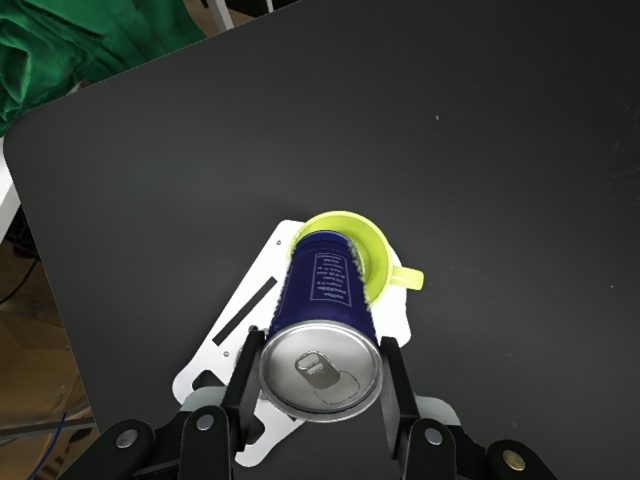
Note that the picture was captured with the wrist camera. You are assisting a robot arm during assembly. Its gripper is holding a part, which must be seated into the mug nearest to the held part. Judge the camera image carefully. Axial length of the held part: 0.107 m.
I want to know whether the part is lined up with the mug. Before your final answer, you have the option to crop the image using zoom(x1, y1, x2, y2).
zoom(140, 110, 460, 430)
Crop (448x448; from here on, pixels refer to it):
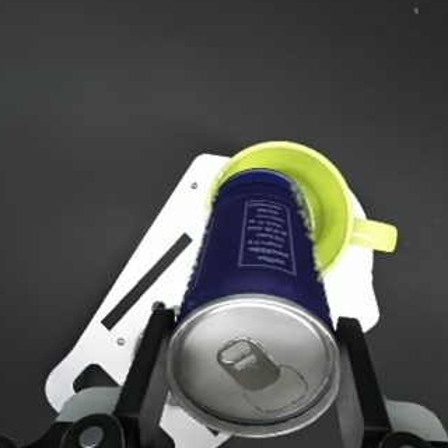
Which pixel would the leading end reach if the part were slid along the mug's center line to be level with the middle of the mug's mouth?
[259, 214]
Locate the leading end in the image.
[259, 213]
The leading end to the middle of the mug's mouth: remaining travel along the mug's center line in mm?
Can't tell exactly from nearly end-on: probably 4 to 29 mm. A look from the side would help.
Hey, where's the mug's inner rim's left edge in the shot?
[208, 215]
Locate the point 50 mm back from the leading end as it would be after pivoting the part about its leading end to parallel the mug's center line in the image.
[259, 208]
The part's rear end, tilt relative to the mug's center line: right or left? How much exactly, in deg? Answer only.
left, 1°
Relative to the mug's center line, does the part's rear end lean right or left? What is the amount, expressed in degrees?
left, 1°
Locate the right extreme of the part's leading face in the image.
[307, 213]
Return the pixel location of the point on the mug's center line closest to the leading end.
[280, 214]
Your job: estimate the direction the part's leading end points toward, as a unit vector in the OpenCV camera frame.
[0.03, -0.36, 0.93]
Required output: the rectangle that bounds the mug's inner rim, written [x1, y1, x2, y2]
[209, 147, 348, 285]
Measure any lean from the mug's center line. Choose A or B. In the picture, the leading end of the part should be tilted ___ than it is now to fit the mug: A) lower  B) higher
A
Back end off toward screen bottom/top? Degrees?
Toward screen bottom, 27°
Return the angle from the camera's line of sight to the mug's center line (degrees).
3°
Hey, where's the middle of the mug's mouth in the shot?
[278, 215]
